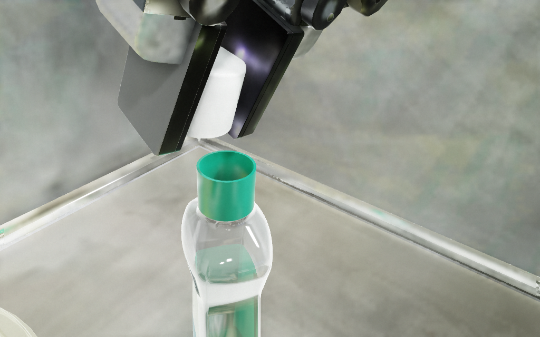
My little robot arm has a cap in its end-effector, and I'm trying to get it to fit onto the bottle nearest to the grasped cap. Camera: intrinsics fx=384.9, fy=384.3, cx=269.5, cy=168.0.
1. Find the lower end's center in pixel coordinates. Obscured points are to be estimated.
[192, 116]

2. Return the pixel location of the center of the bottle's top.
[226, 165]

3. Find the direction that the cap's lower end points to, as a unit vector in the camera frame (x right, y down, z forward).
[-0.28, 0.79, 0.55]

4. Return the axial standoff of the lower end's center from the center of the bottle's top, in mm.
21.7 mm

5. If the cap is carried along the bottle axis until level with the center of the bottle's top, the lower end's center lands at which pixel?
[195, 178]

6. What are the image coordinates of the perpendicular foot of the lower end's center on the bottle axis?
[227, 106]

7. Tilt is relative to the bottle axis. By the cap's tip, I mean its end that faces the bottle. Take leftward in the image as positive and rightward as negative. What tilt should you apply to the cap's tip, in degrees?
-12.1°

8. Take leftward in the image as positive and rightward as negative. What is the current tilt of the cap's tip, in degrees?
12.1°

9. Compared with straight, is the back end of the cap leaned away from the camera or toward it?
Toward the camera

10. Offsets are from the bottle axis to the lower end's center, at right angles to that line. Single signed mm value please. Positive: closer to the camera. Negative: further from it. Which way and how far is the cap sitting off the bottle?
7.6

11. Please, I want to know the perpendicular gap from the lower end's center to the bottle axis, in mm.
12.7 mm
